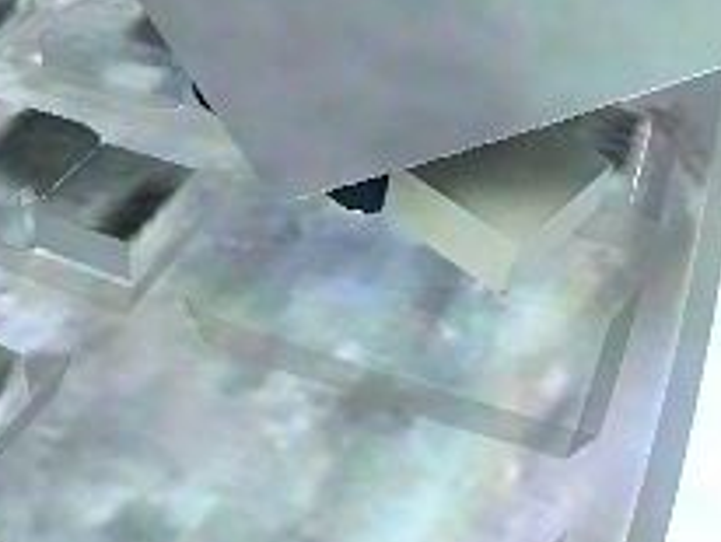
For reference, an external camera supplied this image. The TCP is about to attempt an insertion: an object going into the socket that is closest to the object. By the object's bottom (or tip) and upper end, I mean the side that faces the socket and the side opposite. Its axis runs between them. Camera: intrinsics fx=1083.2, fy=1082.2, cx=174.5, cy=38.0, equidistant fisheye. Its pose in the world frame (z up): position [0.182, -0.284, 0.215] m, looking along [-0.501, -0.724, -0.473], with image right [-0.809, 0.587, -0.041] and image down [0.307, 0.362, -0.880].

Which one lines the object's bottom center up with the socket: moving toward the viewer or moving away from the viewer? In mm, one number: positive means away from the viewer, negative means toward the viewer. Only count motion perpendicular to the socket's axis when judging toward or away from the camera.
1.9
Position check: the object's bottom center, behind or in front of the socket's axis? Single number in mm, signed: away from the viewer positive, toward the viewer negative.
-1.9
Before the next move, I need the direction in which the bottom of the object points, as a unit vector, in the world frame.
[0.02, -0.14, -0.99]
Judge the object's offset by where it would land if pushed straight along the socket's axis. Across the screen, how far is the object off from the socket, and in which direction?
3.8 mm to the left
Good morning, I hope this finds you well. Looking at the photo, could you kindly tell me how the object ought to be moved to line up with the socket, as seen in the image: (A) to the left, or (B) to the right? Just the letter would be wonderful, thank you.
B
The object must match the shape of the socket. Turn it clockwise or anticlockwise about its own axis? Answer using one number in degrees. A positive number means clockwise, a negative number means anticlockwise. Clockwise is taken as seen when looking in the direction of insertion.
-19.0
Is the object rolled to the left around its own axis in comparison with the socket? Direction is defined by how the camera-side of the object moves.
yes
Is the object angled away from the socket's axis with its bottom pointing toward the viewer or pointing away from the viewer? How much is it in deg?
4.2 degrees away
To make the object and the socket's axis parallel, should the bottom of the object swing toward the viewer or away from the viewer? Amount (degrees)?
4.2 degrees toward
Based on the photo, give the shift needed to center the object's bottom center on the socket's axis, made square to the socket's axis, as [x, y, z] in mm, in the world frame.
[-3.9, 1.6, 0.0]
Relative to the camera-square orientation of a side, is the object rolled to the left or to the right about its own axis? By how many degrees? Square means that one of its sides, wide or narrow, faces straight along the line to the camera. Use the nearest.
31.9 degrees left
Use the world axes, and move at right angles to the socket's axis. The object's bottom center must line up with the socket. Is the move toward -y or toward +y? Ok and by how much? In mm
1.6 mm +y
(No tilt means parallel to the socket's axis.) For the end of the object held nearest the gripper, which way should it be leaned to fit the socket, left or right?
left
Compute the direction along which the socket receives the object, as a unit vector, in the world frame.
[0.00, 0.00, -1.00]
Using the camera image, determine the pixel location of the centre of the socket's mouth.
(420, 291)
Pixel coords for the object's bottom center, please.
(383, 158)
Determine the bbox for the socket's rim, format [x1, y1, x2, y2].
[174, 175, 645, 435]
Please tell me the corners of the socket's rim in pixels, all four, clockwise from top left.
(278, 175), (645, 272), (598, 435), (174, 303)
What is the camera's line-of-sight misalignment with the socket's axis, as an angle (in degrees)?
48.7
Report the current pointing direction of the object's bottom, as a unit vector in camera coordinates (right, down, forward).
[-0.05, 0.83, 0.56]
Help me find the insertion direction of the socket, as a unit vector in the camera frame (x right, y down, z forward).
[0.04, 0.88, 0.47]
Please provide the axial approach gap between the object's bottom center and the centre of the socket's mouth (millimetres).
14.1
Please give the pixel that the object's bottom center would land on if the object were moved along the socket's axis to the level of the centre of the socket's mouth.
(371, 302)
